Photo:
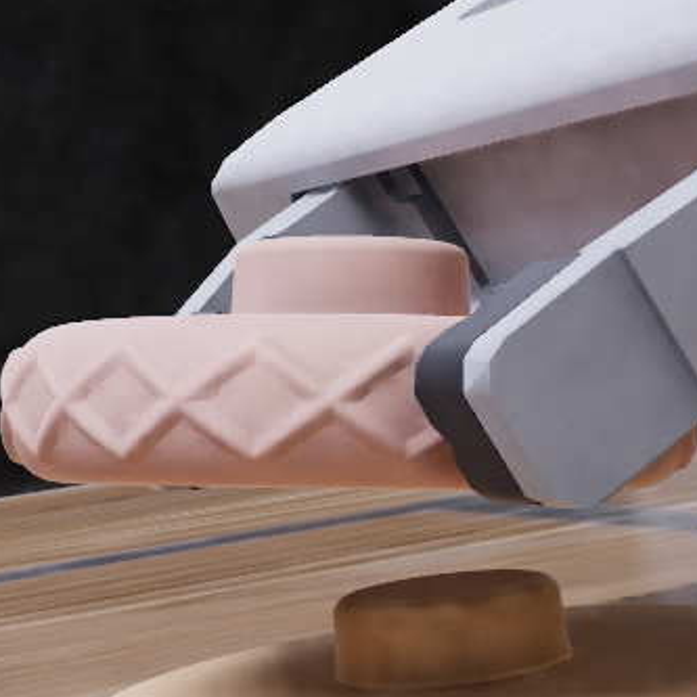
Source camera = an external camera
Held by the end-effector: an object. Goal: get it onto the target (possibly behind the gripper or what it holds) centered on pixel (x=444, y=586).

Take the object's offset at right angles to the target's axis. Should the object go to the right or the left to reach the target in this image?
The right

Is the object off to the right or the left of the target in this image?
The left

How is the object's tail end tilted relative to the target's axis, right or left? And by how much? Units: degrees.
7.3° right

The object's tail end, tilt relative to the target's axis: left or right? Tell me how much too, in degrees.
7.3° right

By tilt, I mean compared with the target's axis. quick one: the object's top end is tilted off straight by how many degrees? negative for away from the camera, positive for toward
-4.6°

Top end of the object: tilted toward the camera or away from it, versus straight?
Away

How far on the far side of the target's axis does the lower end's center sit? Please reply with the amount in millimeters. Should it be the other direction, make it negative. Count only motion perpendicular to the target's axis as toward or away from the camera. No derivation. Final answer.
-7.1
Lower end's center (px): (349,484)
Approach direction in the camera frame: [0.12, 0.99, 0.02]
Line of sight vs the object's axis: 89.3°
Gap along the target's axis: 13.4 mm
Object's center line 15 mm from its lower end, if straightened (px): (333,349)
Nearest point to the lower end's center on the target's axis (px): (430,469)
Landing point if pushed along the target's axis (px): (363,605)
